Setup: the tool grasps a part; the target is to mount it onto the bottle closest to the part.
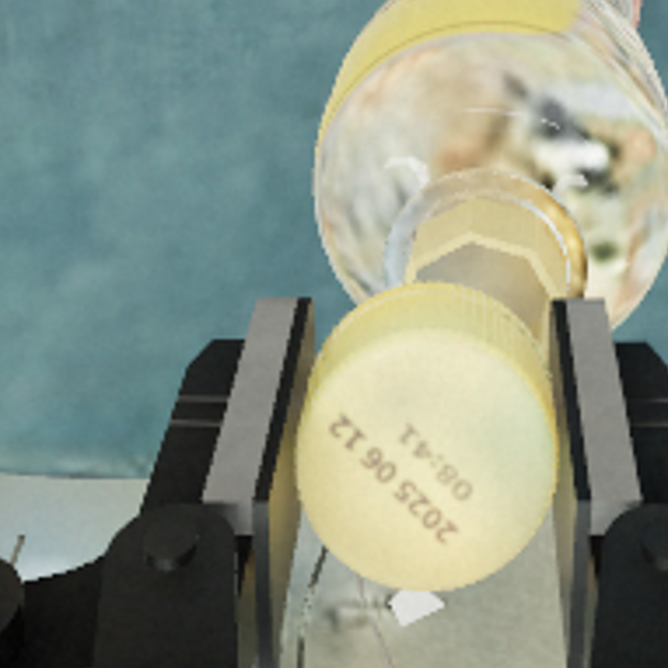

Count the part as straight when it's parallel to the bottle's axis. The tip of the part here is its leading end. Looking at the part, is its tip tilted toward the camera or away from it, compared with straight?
away
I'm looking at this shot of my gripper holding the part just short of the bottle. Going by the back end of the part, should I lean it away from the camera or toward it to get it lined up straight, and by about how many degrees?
Away from the camera, 9°
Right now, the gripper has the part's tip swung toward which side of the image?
Left
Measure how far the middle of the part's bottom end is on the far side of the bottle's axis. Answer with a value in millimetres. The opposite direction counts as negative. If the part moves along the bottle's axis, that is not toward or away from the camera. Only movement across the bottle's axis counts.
-1.9
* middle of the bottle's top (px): [479, 314]
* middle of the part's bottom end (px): [430, 403]
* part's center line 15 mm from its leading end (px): [427, 458]
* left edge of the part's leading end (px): [308, 386]
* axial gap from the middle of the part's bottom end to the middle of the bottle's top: 28.0 mm
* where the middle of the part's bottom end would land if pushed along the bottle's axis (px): [449, 297]
